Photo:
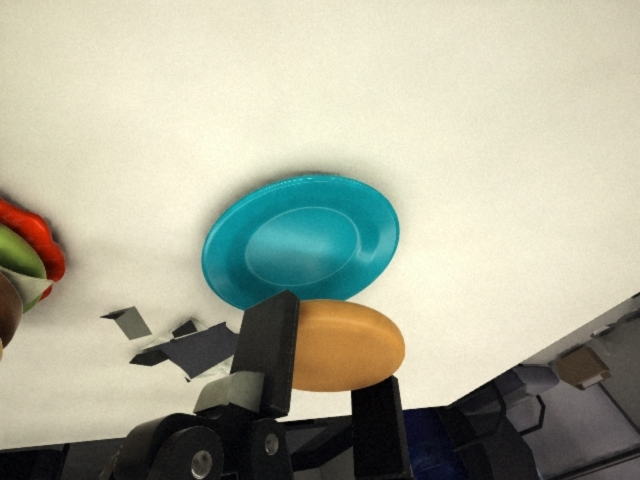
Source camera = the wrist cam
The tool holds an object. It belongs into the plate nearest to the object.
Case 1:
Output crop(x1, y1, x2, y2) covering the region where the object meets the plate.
crop(160, 130, 450, 420)
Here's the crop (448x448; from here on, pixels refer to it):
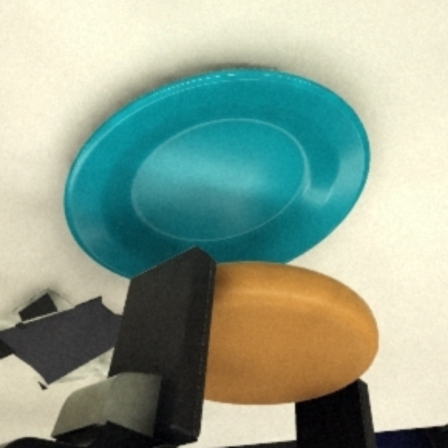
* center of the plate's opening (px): [225, 201]
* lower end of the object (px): [253, 325]
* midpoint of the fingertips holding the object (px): [261, 322]
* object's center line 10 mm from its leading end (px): [253, 360]
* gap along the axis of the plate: 42.5 mm
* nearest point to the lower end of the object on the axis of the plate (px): [257, 317]
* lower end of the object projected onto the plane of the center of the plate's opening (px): [222, 209]
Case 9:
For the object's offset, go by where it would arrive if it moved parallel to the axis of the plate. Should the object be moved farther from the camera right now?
No
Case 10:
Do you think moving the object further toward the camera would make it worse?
No
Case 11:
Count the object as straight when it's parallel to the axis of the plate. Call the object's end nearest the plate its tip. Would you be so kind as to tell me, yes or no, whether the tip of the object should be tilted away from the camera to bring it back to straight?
No
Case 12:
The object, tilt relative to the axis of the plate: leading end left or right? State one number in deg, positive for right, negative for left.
+14.1
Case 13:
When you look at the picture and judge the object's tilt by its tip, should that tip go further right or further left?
The tip should go further left.
